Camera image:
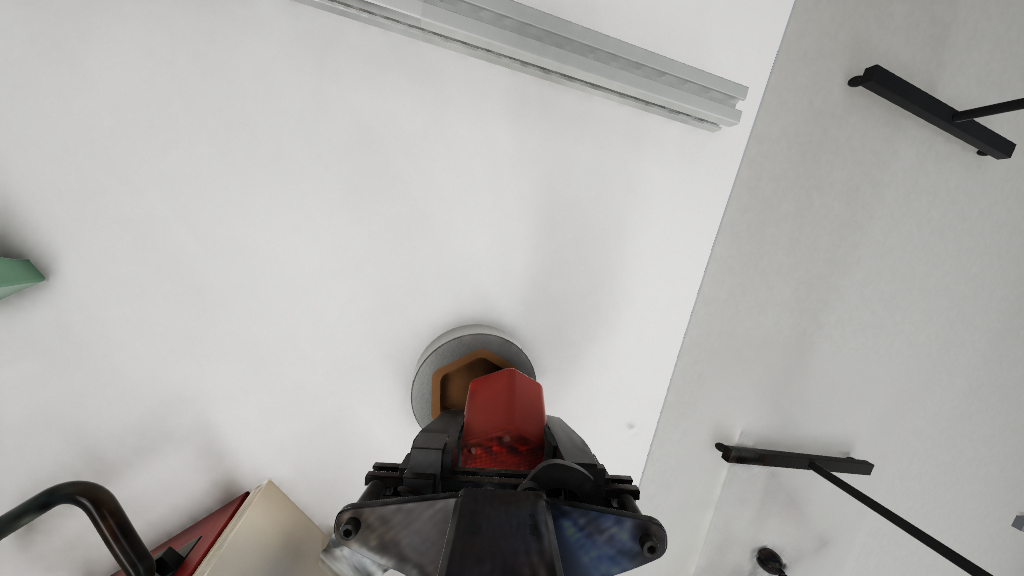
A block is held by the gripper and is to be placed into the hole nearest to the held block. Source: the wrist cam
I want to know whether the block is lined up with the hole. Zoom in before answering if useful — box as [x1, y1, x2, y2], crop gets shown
[360, 300, 590, 530]
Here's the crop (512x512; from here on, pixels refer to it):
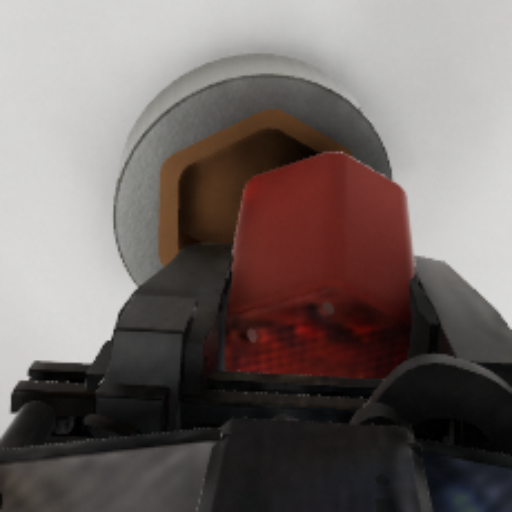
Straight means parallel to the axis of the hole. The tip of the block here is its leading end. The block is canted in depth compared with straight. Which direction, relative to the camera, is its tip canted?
Toward the camera
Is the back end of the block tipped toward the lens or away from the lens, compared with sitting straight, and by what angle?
Away from the lens, 11°
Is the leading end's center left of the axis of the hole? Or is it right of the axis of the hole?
right
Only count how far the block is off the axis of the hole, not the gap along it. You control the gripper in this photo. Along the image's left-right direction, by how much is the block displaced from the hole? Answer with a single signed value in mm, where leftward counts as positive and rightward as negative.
-15.0 mm
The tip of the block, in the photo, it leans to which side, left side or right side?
right
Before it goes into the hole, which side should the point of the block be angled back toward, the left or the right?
It should be angled back toward the left.
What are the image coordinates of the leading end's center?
(324, 215)
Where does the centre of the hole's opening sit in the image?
(259, 209)
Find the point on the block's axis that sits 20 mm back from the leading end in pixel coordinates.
(321, 280)
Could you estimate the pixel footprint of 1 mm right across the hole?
3.9
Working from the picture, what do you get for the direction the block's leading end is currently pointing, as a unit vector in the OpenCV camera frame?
[0.01, -0.43, 0.90]
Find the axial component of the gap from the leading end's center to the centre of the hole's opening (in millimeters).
9.8
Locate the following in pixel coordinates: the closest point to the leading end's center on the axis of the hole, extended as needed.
(264, 229)
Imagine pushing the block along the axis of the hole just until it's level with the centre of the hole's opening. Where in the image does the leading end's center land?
(316, 196)
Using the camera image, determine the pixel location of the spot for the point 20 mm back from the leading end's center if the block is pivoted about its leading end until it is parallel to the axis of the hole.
(342, 260)
